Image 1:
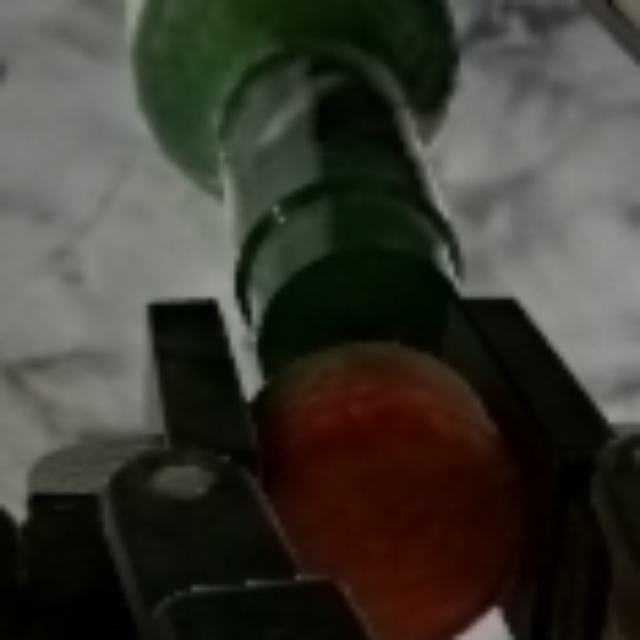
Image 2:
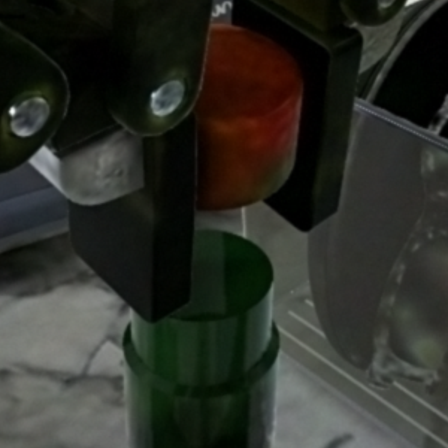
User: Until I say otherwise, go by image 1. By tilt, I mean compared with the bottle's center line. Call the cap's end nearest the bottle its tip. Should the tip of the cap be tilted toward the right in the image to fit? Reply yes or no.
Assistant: yes
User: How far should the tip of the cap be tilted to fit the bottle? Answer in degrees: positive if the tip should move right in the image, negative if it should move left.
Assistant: +5.8°
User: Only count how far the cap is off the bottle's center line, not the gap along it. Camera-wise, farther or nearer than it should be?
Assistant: Farther
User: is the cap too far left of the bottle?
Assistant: yes
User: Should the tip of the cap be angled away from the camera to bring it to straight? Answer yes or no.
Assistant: no
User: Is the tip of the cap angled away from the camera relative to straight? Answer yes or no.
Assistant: yes
